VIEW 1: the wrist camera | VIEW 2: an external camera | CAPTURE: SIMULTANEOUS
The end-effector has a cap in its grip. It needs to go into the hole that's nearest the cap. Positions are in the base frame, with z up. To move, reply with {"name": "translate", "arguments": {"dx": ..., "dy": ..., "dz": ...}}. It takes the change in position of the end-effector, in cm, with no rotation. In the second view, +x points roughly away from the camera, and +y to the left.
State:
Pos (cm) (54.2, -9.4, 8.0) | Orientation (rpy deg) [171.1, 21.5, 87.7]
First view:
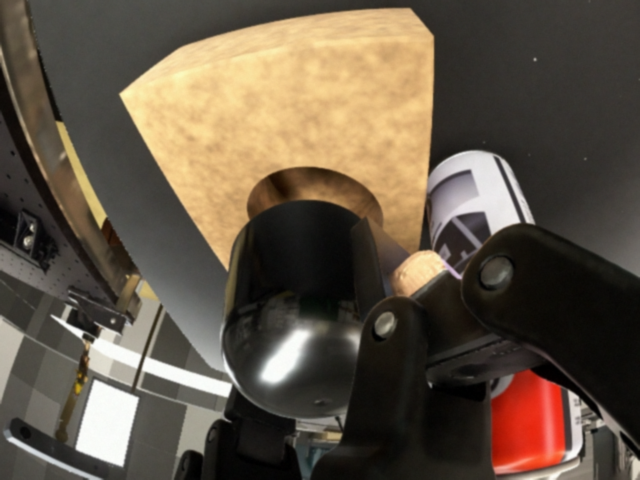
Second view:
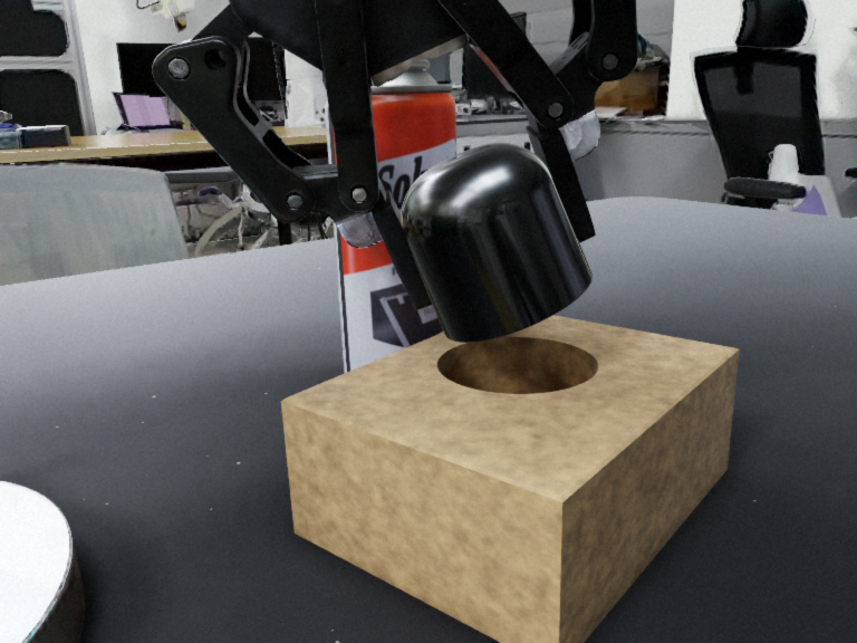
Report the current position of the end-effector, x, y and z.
(54.2, -9.4, 8.0)

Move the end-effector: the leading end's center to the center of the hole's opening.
{"name": "translate", "arguments": {"dx": 0.0, "dy": 0.0, "dz": -2.2}}
